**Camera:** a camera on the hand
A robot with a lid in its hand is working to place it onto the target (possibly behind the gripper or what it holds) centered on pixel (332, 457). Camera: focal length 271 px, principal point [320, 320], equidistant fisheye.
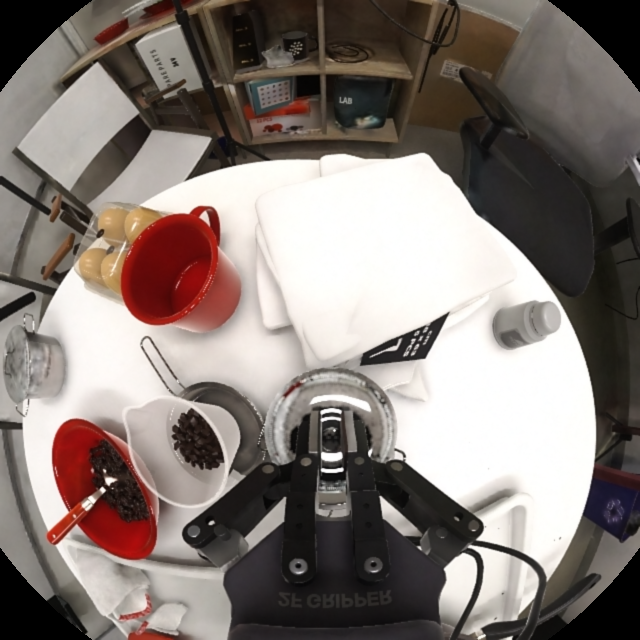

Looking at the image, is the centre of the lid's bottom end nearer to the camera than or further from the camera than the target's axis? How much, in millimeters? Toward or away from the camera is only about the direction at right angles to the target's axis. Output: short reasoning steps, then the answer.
Leading end at [331, 433], target at [332, 457]
Gap along the axis ≈ 15.0 mm
Pushed straight on, it lands at [330, 428]
Its miss has a component of 28.6 px nearer to the camera
Scale that way ≈ 1.23 px/mm
Offset = 28.6 / 1.23 = 23.3 mm
Answer: 23.3 mm nearer
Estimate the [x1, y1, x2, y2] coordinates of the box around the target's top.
[269, 396, 394, 510]
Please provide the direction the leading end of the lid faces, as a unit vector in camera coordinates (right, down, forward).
[0.02, 0.18, 0.98]
